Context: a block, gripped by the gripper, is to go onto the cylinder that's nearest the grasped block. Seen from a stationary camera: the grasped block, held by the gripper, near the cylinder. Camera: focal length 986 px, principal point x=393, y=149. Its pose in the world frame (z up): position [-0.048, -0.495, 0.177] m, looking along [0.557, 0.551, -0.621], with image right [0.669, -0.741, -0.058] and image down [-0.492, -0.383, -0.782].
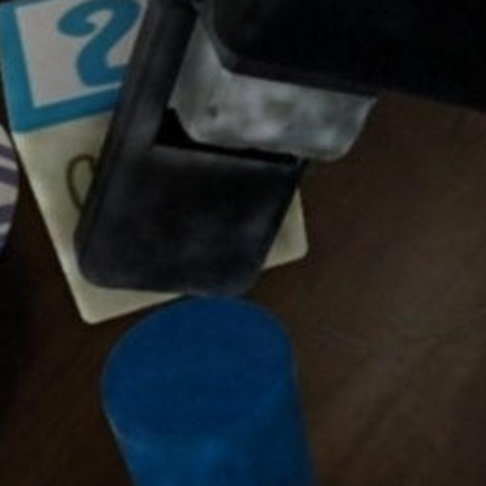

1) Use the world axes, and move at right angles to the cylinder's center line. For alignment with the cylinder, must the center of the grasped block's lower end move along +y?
no
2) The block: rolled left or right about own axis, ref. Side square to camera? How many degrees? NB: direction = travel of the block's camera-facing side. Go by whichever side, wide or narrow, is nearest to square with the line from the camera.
right, 2 degrees
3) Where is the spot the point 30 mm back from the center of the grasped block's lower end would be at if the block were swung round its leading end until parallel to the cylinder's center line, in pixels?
x=128, y=36
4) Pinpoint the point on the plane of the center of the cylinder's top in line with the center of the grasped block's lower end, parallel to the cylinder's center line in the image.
x=208, y=342
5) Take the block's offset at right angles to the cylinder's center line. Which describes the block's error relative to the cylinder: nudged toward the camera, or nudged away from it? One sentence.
It's nudged away from the camera.
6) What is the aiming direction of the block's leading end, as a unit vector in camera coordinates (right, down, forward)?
[0.07, 0.78, 0.63]
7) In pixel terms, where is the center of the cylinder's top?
x=196, y=363
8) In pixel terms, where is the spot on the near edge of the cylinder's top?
x=216, y=439
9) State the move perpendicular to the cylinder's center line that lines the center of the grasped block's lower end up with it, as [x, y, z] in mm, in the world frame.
[-3.9, -1.8, 0.0]
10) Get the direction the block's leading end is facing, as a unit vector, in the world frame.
[0.01, 0.00, -1.00]
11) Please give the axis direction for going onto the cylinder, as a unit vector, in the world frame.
[0.00, 0.00, -1.00]
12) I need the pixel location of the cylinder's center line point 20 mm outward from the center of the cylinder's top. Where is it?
x=170, y=270
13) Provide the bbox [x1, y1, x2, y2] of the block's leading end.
[56, 131, 311, 332]
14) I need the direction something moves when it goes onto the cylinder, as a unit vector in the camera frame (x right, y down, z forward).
[0.06, 0.78, 0.62]
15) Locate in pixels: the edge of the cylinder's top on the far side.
x=179, y=298
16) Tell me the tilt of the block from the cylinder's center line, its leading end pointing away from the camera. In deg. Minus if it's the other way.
0
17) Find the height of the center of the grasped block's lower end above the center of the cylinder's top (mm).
26 mm
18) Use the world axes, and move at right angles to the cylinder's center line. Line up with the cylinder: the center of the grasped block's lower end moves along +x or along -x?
-x
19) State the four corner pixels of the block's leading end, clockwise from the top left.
x=56, y=187, x=249, y=131, x=311, y=258, x=86, y=332
